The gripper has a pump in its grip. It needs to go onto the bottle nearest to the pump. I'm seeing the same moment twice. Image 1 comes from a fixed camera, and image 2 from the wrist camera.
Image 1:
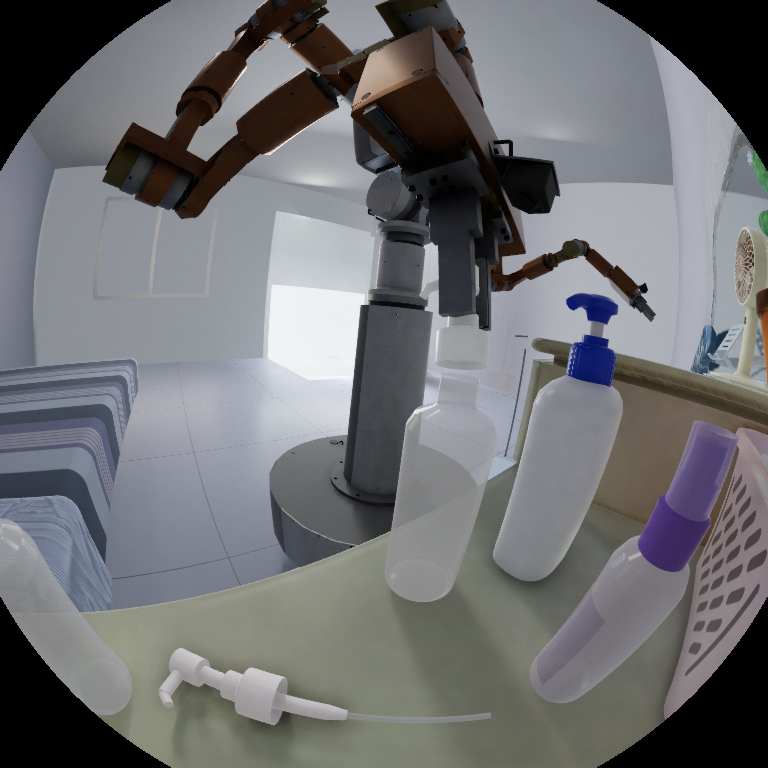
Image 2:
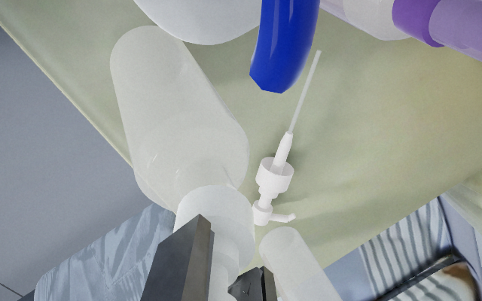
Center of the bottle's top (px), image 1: (456, 404)
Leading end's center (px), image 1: (461, 366)
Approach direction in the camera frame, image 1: [-0.10, 0.97, 0.22]
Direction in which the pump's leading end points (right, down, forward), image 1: [-0.06, 0.99, -0.13]
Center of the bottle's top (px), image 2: (202, 181)
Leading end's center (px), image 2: (215, 215)
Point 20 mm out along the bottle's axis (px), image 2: (218, 217)
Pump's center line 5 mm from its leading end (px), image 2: (214, 225)
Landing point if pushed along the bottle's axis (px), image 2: (200, 182)
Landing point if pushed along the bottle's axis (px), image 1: (455, 404)
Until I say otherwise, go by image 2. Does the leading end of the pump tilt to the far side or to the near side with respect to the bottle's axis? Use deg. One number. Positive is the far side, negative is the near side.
+8
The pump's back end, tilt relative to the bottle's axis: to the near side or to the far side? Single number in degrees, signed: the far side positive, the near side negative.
-8
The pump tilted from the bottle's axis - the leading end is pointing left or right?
Right
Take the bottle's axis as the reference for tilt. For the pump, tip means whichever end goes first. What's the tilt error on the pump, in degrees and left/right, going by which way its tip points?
19° right
